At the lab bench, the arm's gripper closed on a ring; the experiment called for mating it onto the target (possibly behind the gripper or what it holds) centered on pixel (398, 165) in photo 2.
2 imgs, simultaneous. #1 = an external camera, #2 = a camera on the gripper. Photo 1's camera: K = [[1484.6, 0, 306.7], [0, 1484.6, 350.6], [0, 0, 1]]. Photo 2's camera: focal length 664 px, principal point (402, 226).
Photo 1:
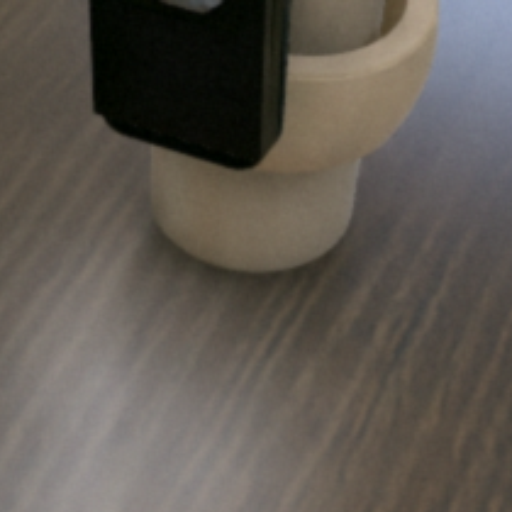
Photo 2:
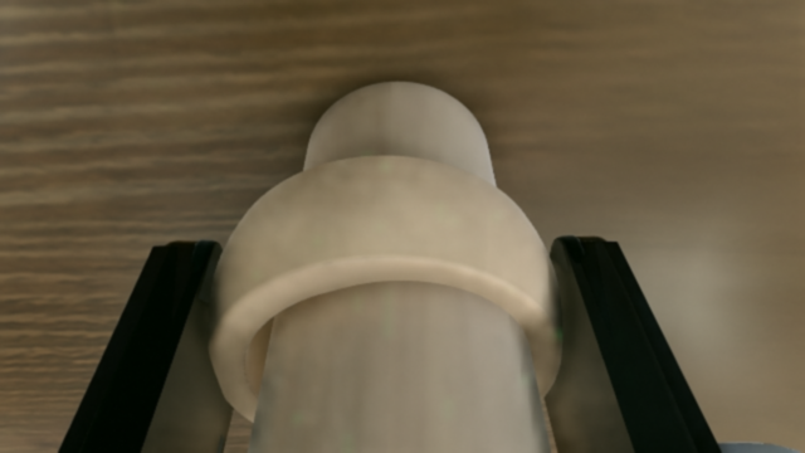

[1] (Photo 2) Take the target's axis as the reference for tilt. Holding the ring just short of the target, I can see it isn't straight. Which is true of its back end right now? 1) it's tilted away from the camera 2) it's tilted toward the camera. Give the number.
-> 1

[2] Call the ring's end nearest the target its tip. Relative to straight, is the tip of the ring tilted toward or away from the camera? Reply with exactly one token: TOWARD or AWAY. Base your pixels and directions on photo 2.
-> TOWARD

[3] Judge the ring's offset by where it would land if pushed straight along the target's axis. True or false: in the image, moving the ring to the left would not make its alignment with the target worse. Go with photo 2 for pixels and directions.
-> False

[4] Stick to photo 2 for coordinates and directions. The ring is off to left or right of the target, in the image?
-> Left

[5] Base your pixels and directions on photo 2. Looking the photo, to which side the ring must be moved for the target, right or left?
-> Right
